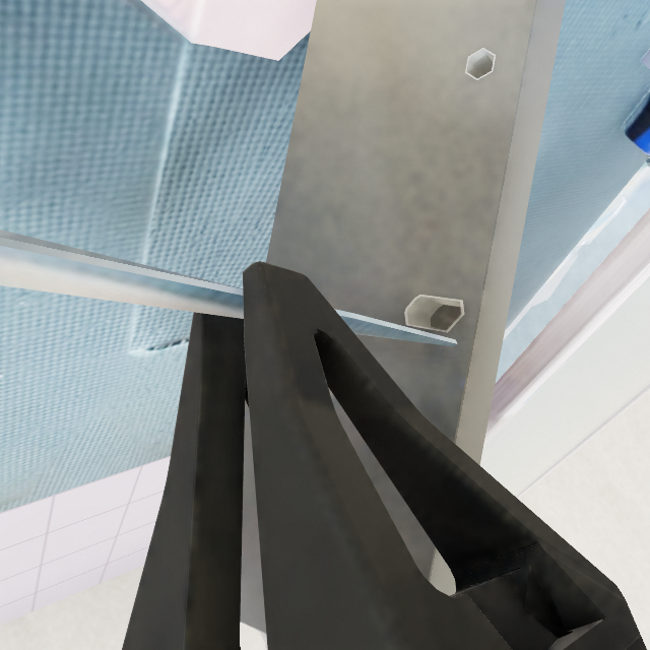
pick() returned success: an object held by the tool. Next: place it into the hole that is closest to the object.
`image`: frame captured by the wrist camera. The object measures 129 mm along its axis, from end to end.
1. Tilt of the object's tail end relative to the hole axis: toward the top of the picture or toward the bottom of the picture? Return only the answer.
Down
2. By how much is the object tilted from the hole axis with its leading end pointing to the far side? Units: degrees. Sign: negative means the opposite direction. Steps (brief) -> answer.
Leading end at [441, 341]
50 mm back along its center line: [331, 319]
If it were straight, that would be at [346, 315]
The difference has a component of 13.9 px to the far side
At about 4.2 px/mm, that's 13.9 / 4.2 = 3.3 mm
Its tail end leans asin(3.3 / 50) = 4° that way, so its leading end points to the near side
=> -4
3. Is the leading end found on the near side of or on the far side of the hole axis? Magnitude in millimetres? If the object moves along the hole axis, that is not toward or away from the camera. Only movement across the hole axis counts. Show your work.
Leading end at [441, 341], hole at [433, 313]
Gap along the axis ≈ 5.5 mm
Pushed straight in, it lands at [449, 343]
Its miss has a component of 24.2 px to the near side
Scale that way ≈ 3.45 px/mm
Offset = 24.2 / 3.45 = 7.0 mm
=> Near side, 7.0 mm
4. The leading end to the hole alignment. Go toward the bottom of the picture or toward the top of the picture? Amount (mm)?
Up, 6.4 mm
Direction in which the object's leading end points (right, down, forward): [0.58, 0.11, 0.80]
